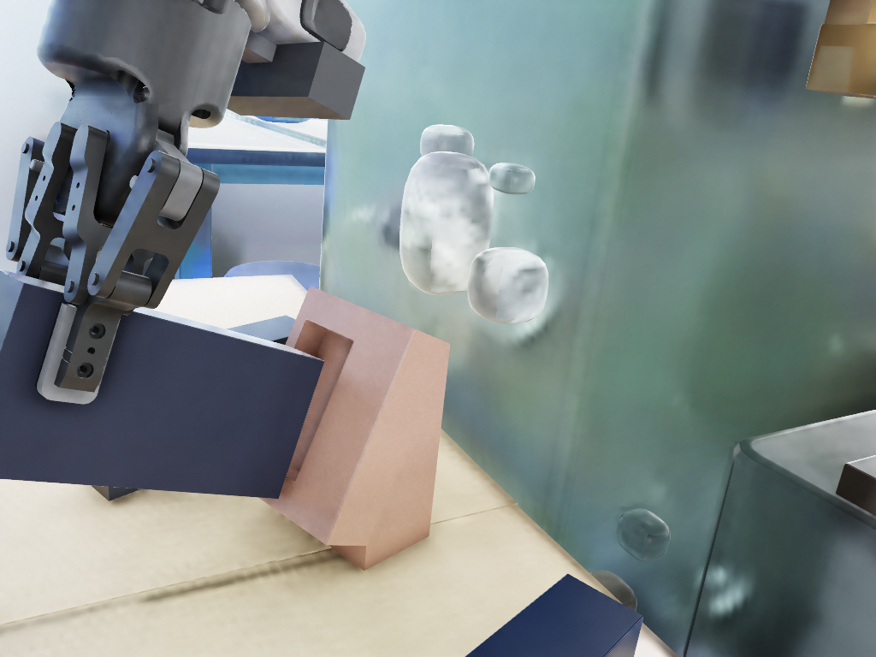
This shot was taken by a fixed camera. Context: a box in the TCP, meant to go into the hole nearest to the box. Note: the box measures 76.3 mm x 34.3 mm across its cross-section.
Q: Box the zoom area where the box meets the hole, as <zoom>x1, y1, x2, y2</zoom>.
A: <zoom>0, 150, 500, 650</zoom>
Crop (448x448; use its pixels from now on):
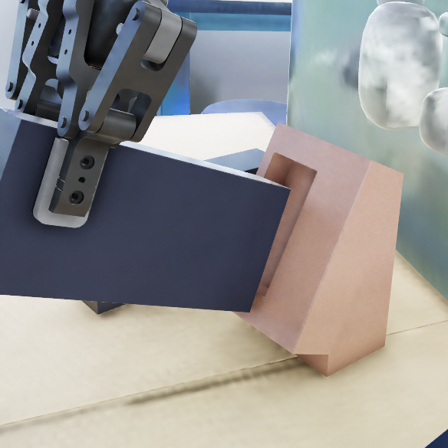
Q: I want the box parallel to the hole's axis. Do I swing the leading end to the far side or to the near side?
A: far side
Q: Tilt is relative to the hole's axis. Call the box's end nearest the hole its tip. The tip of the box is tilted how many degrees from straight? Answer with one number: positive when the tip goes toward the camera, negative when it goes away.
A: +6°
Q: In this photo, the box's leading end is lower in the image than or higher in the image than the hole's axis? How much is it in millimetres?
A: lower, 14 mm
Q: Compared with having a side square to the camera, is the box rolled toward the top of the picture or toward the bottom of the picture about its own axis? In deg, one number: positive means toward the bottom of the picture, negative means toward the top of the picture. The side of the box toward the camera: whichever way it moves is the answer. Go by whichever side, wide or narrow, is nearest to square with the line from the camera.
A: 11
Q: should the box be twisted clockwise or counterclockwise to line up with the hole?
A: clockwise
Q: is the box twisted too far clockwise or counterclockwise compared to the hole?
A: counterclockwise
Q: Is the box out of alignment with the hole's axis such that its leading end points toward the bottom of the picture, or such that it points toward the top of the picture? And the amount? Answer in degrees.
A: up, 2 degrees
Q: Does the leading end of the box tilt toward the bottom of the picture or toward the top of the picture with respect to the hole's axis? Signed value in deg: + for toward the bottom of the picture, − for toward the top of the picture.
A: -2
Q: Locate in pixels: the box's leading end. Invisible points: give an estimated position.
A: [253, 242]
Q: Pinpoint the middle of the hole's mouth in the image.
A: [269, 222]
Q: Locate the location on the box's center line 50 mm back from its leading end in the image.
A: [183, 230]
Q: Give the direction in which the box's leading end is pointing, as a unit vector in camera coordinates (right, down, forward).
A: [0.62, 0.22, 0.75]
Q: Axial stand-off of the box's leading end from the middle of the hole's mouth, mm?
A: 8 mm
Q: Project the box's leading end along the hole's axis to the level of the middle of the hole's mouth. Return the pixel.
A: [263, 244]
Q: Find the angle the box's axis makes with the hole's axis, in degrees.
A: 6 degrees
